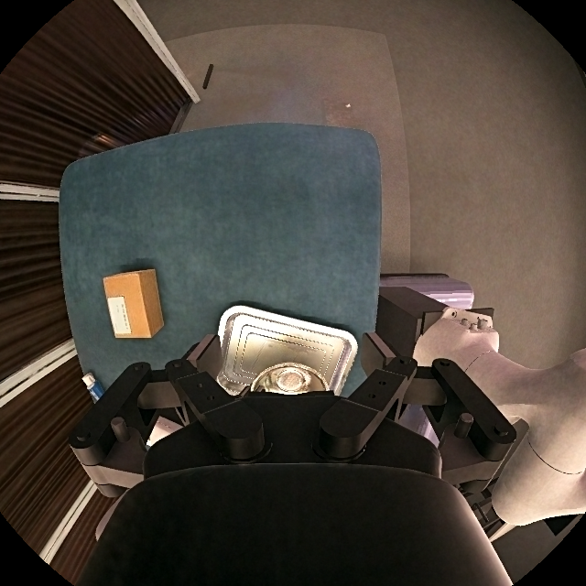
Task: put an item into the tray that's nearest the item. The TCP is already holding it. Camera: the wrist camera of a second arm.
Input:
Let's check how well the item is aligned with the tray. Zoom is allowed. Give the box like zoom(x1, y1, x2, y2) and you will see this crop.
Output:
zoom(160, 260, 410, 510)
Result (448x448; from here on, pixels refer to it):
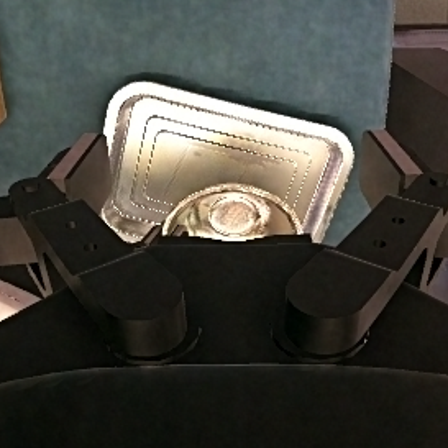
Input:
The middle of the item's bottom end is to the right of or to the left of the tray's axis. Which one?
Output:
right
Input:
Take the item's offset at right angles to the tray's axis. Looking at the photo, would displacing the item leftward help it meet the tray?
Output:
Yes
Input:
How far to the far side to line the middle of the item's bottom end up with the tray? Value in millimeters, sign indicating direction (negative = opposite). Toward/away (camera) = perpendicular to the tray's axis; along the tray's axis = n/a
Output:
-22.8
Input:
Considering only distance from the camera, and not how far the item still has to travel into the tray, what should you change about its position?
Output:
Move it closer to the camera
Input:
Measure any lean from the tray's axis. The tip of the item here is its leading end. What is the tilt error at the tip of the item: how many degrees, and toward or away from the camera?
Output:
5° toward the camera
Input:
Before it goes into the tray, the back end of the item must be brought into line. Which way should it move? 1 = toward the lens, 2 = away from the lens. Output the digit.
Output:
1
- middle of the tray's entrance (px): [218, 189]
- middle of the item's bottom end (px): [233, 216]
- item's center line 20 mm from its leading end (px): [233, 228]
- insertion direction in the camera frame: [-0.03, -0.21, 0.98]
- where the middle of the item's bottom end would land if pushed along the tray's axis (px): [233, 208]
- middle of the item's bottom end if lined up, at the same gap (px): [218, 196]
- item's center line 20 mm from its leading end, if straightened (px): [234, 227]
